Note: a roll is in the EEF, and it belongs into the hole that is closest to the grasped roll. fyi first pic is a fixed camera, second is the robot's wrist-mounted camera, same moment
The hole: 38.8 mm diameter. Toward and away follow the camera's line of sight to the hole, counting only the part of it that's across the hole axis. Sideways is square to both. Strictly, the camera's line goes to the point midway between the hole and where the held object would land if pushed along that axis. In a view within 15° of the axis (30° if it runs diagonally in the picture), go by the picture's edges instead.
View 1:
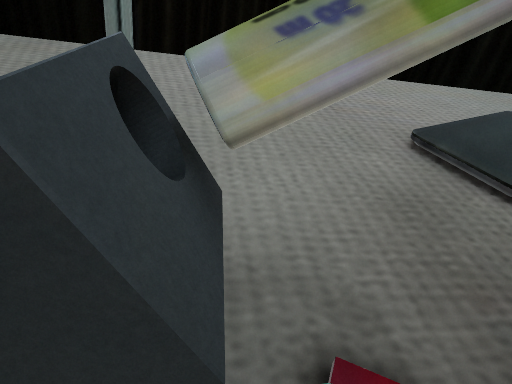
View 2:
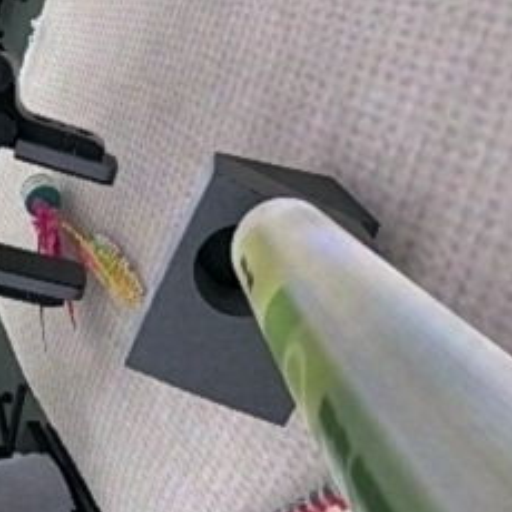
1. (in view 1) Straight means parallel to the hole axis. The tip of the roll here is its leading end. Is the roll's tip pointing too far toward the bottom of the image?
No
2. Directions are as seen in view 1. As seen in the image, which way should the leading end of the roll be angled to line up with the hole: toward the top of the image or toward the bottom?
bottom
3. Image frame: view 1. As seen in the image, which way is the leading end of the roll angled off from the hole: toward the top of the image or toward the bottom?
top
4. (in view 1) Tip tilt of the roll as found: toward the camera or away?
As found, the tip is tilted 6° toward the camera.
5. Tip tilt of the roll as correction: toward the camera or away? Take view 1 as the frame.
As correction, the tip should be tilted 6° away from the camera.
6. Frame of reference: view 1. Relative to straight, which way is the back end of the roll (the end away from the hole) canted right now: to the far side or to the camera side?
Far side
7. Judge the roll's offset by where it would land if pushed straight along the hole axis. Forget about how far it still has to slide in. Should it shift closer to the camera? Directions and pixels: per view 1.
Yes
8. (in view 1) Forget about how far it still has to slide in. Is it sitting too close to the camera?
No
